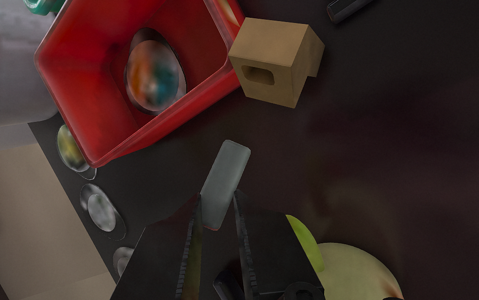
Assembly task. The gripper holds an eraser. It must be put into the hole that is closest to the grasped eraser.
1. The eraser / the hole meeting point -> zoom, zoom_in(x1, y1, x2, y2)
zoom_in(120, 10, 380, 270)
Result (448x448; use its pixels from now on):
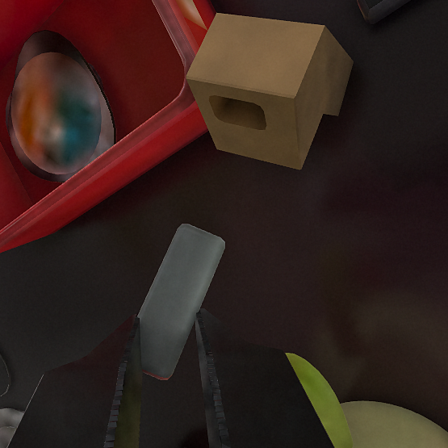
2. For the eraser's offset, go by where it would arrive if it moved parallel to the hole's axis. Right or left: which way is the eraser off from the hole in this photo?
It's off to the right.
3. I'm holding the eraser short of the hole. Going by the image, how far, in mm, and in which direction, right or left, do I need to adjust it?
4.3 mm, left
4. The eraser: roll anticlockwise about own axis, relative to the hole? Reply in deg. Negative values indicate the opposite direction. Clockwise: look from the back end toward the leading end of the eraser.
-19.1
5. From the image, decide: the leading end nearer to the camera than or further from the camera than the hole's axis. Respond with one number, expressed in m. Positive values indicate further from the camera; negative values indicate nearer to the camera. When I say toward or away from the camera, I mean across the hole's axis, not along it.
0.0075
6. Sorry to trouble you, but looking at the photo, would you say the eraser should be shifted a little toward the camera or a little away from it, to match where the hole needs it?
toward
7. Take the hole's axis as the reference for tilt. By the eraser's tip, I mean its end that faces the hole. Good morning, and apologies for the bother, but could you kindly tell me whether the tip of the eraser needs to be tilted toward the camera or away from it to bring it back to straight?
Toward
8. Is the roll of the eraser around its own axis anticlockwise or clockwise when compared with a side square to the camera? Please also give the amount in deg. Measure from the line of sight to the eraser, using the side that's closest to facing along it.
2.6 deg anticlockwise
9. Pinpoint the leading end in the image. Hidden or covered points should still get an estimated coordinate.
(203, 233)
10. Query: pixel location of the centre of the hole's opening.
(237, 113)
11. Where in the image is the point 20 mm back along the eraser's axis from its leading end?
(171, 306)
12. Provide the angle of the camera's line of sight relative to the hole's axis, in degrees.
60.5
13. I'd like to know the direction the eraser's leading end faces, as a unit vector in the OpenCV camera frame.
[0.38, -0.88, 0.28]
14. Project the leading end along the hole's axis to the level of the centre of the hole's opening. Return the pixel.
(247, 133)
